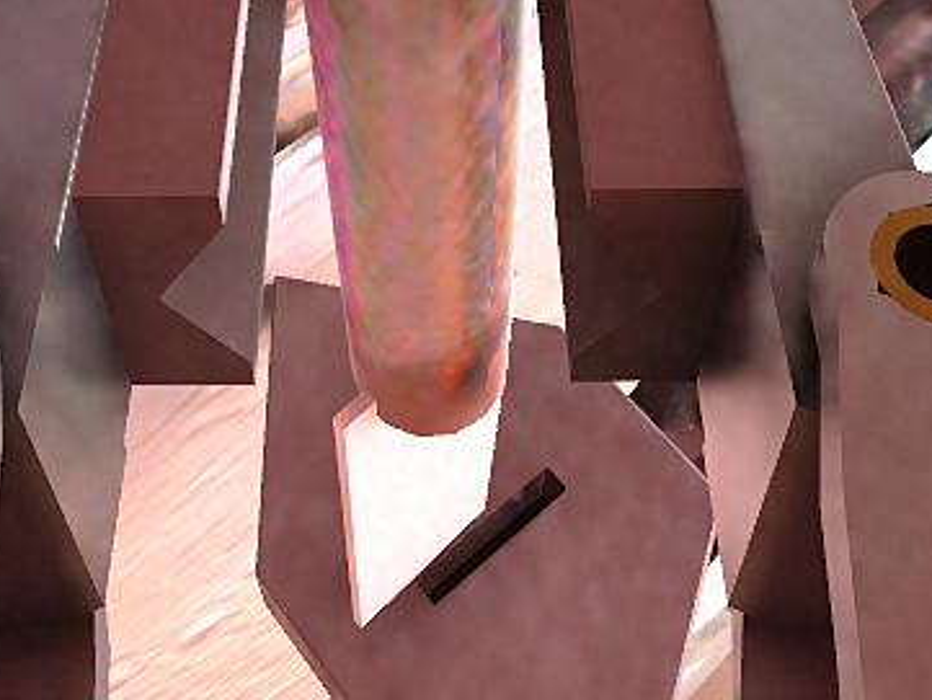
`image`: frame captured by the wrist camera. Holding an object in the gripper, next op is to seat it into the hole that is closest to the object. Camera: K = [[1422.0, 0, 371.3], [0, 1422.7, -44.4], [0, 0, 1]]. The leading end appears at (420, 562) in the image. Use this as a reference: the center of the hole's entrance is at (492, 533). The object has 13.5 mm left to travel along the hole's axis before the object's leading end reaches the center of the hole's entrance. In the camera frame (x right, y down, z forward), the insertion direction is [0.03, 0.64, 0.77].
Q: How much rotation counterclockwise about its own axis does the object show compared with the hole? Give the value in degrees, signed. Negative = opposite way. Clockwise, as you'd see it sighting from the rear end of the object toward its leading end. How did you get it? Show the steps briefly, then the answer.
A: Across its leading end, its midline runs from (357, 623) to (481, 503)
Matched to the hole, that would run from (354, 619) to (484, 507)
So it's rolled about 3° counterclockwise
Answer: +3
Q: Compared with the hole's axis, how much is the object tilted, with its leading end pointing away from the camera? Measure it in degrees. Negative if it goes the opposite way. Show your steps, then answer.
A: If it were straight, the object would be seen about 17° from end-on
It's seen about 16° from end-on
Its rear end leans 17 - 16 = 1° closer to the camera, so its leading end points farther from the camera
Answer: +1
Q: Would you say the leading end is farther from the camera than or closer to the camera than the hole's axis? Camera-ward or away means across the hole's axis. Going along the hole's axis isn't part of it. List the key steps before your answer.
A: Leading end at (420, 562), hole at (492, 533)
Gap along the axis ≈ 13.5 mm
Pushed straight in, it lands at (421, 585)
Its miss has a component of 57.3 px closer to the camera
Scale that way ≈ 5.59 px/mm
Offset = 57.3 / 5.59 = 10.3 mm
Answer: closer
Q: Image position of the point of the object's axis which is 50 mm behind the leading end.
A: (420, 461)
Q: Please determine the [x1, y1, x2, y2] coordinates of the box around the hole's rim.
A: [414, 466, 567, 605]
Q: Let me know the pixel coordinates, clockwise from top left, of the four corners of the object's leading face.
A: (353, 619), (477, 499), (485, 508), (361, 628)
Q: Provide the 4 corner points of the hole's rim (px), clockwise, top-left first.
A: (414, 580), (547, 466), (567, 488), (434, 605)
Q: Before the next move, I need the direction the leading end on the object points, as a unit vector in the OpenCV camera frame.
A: [0.03, 0.63, 0.78]
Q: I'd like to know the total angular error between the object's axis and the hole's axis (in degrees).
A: 1 deg
